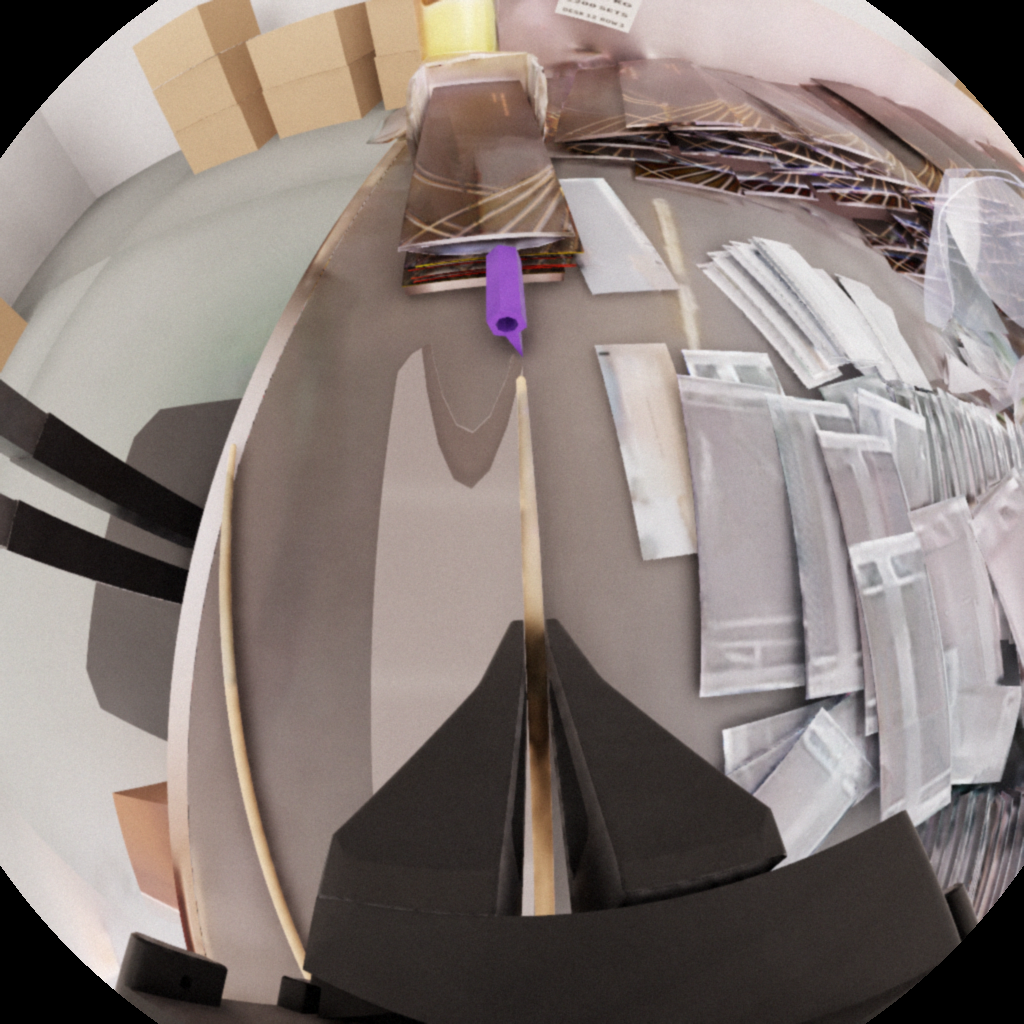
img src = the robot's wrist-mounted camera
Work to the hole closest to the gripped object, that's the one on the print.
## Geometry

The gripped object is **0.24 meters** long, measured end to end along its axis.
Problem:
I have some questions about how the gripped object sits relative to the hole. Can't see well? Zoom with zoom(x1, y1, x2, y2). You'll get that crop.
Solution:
zoom(410, 280, 610, 480)
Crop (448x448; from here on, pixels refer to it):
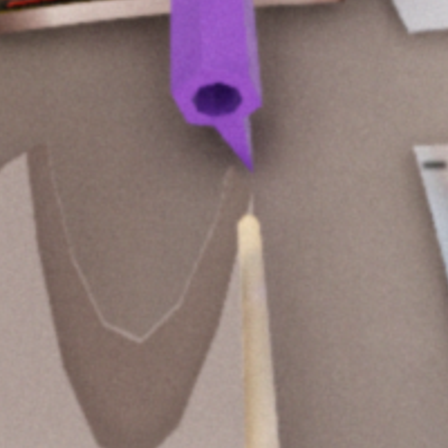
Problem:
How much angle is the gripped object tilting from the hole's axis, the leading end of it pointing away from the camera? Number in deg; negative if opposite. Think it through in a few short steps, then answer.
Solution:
If it were straight, the gripped object would be seen about 53° from end-on
It's seen about 48° from end-on
Its back end leans 53 - 48 = 5° toward the camera, so its leading end points away from the camera
Answer: 5
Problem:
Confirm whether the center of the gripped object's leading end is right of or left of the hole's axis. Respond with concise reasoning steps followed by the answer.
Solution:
Leading end at [248, 219], hole at [217, 100]
Gap along the axis ≈ 27.9 mm
Pushed straight in, it lands at [239, 92]
Its miss has a component of 23.0 px right
Scale that way ≈ 5.87 px/mm
Offset = 23.0 / 5.87 = 3.9 mm
Answer: Right
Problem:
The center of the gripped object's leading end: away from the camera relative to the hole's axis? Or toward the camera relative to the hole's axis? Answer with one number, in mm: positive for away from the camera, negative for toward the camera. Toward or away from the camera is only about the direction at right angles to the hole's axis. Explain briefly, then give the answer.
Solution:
Leading end at [248, 219], hole at [217, 100]
Gap along the axis ≈ 27.9 mm
Pushed straight in, it lands at [239, 92]
Its miss has a component of 6.7 px toward the camera
Scale that way ≈ 3.97 px/mm
Offset = 6.7 / 3.97 = 1.7 mm
Answer: -1.7
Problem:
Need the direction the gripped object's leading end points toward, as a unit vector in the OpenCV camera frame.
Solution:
[-0.03, -0.91, 0.41]
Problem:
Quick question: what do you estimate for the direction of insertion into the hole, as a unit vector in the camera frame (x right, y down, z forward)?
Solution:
[-0.04, -0.94, 0.33]
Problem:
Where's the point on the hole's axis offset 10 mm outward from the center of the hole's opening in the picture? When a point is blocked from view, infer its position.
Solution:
[219, 142]
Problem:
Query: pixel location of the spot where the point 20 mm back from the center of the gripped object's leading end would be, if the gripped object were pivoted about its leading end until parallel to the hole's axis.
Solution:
[255, 329]
